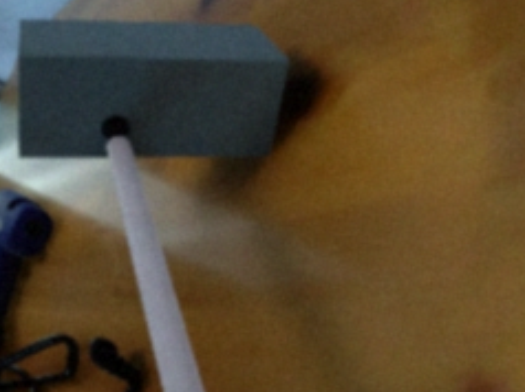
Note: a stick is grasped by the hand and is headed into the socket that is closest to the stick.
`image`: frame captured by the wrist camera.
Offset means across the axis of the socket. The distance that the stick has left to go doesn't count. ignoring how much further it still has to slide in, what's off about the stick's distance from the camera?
it's too far
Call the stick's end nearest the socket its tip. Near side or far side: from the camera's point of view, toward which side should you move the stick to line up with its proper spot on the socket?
Near side
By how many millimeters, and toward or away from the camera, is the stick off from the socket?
6 mm away from the camera.
